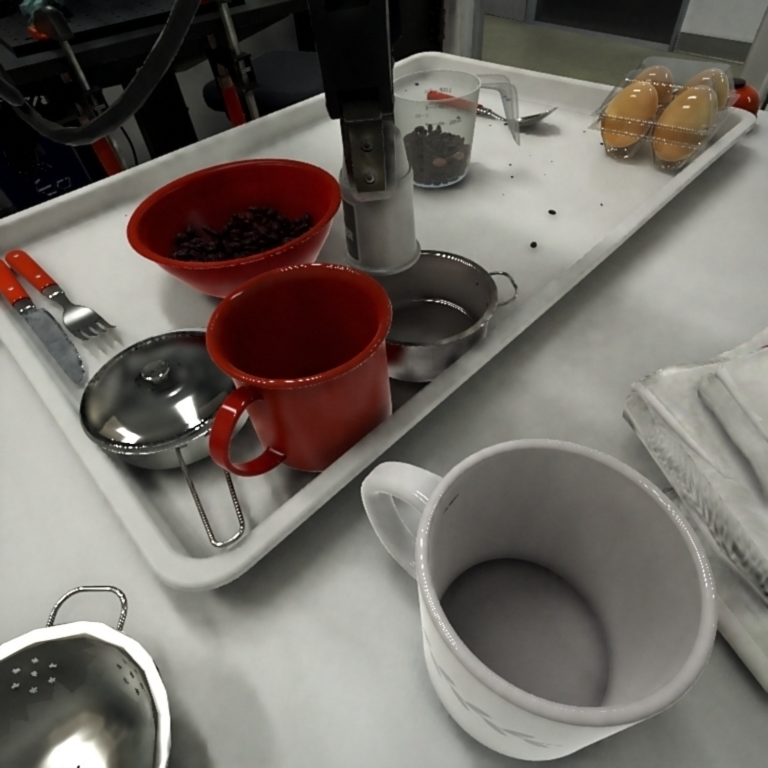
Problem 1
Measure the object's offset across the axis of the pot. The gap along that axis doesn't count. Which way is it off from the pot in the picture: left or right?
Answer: Left

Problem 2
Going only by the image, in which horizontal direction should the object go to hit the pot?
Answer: Rightward

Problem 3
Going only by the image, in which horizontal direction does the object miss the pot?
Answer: Leftward

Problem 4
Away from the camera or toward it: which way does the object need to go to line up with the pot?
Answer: toward
